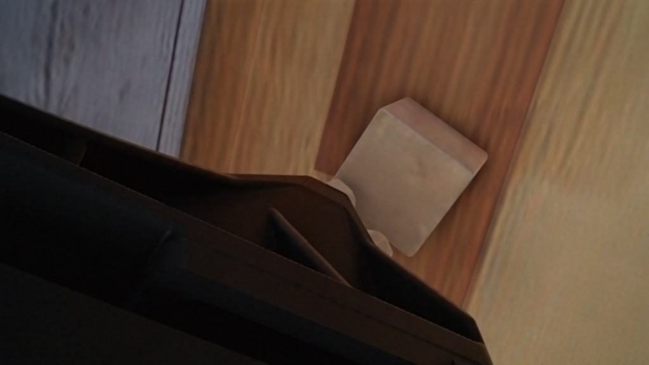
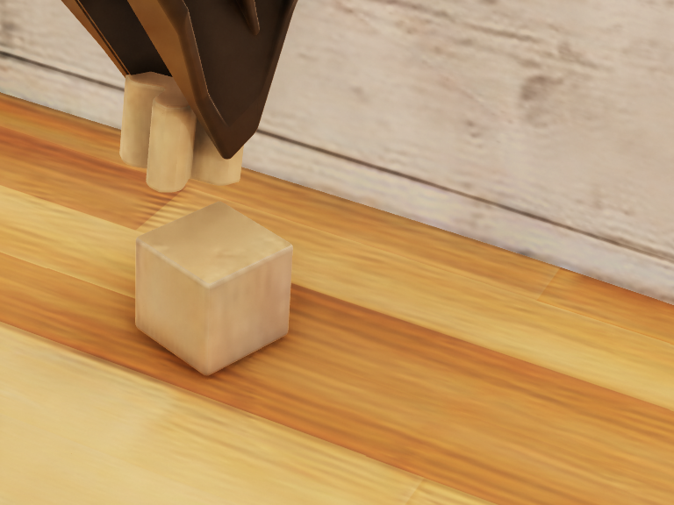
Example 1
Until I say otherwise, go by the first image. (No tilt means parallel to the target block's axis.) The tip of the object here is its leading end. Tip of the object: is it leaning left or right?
Right.
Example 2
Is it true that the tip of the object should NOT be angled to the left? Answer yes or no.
no
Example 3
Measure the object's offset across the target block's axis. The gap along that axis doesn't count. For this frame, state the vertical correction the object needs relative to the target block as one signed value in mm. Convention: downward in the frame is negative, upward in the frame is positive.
+13.8 mm
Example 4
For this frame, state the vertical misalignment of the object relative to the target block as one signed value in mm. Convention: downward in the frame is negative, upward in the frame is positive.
-13.8 mm
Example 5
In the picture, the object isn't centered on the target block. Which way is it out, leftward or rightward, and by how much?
Leftward, 12.5 mm
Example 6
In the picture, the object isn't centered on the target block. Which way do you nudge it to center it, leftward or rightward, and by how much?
Rightward, 12.5 mm
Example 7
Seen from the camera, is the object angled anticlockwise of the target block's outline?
No
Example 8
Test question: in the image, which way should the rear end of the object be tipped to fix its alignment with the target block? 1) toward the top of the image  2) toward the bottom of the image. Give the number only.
2
